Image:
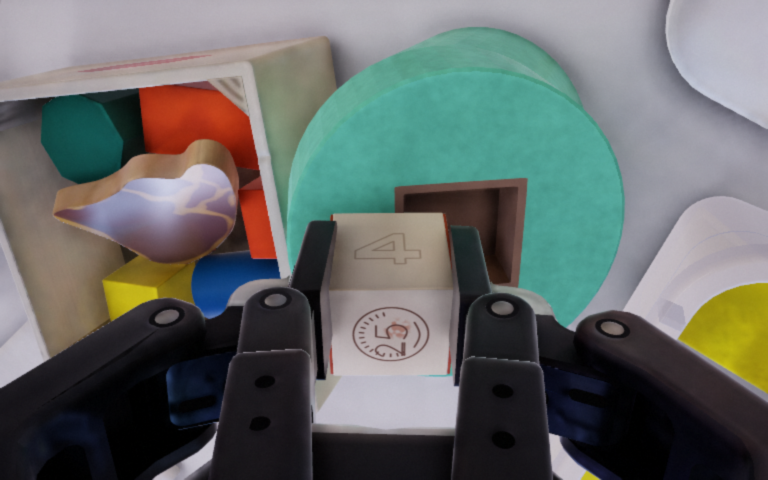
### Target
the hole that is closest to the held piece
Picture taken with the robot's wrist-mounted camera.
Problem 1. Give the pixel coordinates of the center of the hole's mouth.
(459, 240)

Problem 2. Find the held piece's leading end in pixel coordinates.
(387, 255)

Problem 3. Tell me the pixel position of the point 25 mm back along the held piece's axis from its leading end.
(388, 321)

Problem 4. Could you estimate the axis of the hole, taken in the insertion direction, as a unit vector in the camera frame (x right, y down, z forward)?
[-0.11, -0.45, 0.89]

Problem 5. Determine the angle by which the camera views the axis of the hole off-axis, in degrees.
30°

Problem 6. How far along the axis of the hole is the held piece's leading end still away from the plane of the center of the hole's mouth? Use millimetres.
9 mm

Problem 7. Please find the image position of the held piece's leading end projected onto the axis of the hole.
(466, 255)

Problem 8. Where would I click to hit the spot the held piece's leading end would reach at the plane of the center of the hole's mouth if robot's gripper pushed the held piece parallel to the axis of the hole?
(384, 240)

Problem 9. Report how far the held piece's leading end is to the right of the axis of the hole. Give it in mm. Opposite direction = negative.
-20

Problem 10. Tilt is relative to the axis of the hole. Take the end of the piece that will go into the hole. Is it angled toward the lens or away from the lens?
Toward the lens

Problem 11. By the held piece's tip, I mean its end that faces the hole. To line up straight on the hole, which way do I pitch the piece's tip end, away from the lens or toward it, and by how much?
Away from the lens, 8°

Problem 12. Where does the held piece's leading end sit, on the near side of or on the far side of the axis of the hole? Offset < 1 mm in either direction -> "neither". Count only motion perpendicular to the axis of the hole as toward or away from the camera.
near side

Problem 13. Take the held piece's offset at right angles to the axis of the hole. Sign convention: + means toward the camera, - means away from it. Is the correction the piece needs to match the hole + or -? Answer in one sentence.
The correction is -.

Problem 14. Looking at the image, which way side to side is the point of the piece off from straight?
Right

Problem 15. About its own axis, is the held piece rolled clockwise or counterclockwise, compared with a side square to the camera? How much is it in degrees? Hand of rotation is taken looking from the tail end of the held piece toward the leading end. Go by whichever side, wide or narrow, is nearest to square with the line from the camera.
0°
